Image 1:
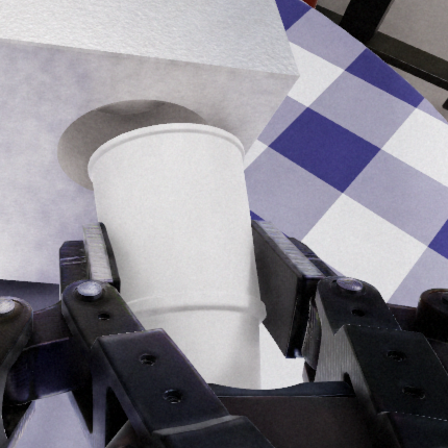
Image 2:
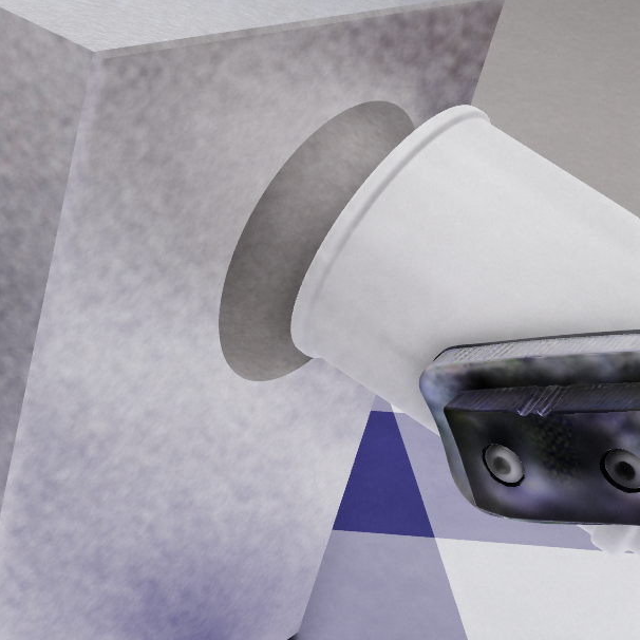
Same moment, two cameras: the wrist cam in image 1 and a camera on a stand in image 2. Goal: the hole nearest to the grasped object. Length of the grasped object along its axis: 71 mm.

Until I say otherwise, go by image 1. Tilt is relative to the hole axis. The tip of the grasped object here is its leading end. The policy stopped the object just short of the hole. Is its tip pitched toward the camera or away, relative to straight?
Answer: Its tip is pitched toward the camera.

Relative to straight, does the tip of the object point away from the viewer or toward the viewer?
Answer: toward

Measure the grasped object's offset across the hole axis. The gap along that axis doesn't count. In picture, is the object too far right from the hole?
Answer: Yes

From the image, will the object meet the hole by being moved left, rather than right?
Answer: Yes
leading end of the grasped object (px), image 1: [164, 162]
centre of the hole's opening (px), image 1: [135, 153]
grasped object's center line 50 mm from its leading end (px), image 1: [185, 328]
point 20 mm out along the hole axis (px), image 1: [139, 206]
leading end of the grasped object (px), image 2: [387, 230]
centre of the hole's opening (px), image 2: [324, 244]
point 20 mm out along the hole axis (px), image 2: [442, 306]
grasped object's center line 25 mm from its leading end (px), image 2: [537, 328]
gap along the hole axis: 5.2 mm
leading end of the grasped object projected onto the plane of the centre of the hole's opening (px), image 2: [358, 215]
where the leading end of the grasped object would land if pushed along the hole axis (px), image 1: [162, 149]
